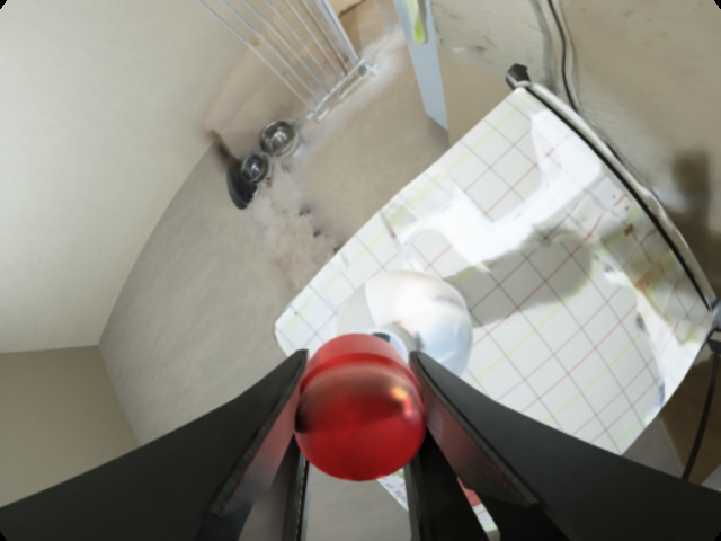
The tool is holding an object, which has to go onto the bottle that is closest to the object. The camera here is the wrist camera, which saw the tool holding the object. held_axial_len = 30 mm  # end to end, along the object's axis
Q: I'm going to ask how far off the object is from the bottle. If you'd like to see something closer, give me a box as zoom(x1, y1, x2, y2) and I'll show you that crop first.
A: zoom(240, 271, 510, 541)
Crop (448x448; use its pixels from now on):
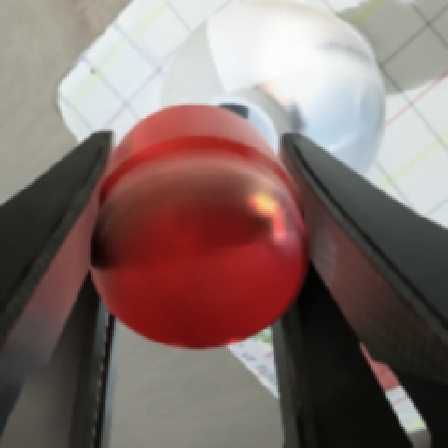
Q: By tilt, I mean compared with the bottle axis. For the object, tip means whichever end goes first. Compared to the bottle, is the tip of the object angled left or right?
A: Left.
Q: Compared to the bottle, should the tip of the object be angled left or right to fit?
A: Right.
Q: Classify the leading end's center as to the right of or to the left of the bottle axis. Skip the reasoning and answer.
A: right
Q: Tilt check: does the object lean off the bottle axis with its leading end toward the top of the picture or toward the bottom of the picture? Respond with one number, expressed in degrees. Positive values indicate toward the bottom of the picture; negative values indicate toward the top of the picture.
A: -3
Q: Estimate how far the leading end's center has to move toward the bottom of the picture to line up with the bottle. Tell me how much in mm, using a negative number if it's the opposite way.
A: +0.3
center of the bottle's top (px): (230, 144)
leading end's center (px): (193, 183)
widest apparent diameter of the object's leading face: 167 px
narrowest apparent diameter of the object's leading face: 153 px
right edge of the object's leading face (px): (277, 179)
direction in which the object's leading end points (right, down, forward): [-0.04, 0.01, 1.00]
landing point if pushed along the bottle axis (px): (243, 144)
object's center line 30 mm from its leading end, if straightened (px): (101, 252)
